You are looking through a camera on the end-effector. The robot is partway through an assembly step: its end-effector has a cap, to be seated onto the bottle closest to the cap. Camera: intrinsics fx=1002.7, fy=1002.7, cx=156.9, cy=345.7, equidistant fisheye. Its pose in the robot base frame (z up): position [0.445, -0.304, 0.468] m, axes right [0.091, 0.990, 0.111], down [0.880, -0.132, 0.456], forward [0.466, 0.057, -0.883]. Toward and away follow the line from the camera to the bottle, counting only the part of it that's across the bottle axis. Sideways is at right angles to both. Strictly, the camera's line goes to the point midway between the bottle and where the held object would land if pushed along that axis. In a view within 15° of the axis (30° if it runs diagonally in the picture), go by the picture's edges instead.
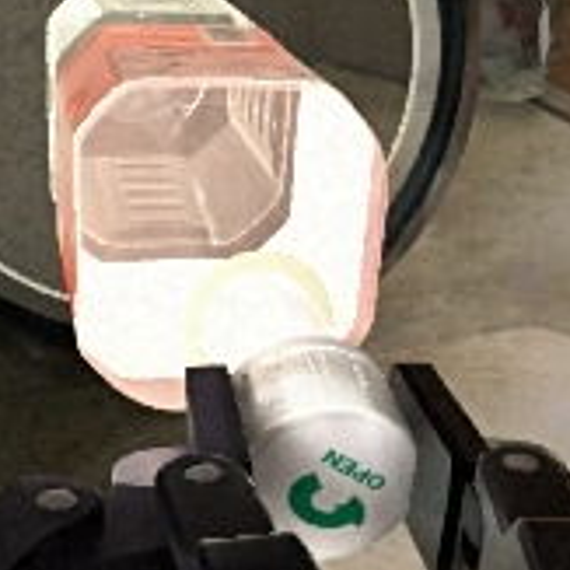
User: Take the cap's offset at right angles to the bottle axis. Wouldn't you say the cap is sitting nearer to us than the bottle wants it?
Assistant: Yes
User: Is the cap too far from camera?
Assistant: No
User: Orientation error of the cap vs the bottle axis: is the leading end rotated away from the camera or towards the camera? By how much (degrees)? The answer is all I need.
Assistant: 2 degrees away
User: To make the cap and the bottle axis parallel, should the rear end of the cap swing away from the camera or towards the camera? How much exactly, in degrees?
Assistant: 2 degrees away
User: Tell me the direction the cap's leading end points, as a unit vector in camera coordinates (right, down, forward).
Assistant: [-0.03, -0.45, 0.89]
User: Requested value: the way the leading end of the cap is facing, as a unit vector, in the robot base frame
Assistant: [0.01, 0.08, -1.00]
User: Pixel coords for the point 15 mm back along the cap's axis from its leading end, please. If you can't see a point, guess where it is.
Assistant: [315, 460]
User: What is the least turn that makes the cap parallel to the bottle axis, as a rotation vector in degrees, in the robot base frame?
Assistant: [-5, 1, 0]
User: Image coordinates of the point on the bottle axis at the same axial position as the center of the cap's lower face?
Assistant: [307, 426]
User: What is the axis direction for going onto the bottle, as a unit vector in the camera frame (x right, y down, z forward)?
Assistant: [-0.11, -0.46, 0.88]
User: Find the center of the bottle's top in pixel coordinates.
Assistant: [282, 372]
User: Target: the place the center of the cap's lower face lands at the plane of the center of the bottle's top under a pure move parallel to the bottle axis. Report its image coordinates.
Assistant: [277, 359]
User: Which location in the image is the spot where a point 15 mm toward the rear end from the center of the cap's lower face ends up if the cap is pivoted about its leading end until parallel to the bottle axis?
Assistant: [323, 460]
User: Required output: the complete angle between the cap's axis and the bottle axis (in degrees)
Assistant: 5
